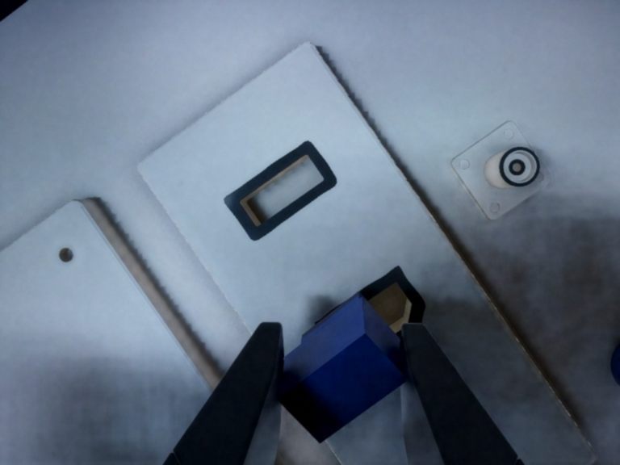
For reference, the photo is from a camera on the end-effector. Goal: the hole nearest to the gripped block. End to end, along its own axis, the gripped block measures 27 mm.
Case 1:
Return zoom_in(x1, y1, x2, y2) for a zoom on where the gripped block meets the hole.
zoom_in(190, 200, 450, 460)
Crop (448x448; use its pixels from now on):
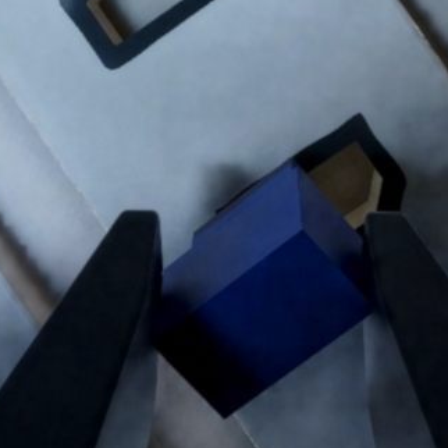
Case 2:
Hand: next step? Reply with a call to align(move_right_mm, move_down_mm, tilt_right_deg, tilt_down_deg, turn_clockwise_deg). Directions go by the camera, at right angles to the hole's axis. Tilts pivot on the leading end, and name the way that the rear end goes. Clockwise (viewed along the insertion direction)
align(7.7, -0.2, -1, -14, 0)
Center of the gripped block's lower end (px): (261, 217)
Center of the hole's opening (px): (319, 209)
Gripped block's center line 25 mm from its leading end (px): (261, 318)
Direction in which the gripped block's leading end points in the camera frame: [0.05, -0.28, 0.96]
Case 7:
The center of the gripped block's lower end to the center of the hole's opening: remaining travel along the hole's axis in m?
Hard to tell when looking along the axis: about 0.0020 to 0.0170 m. A look from the side would help.
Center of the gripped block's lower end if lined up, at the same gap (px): (321, 216)
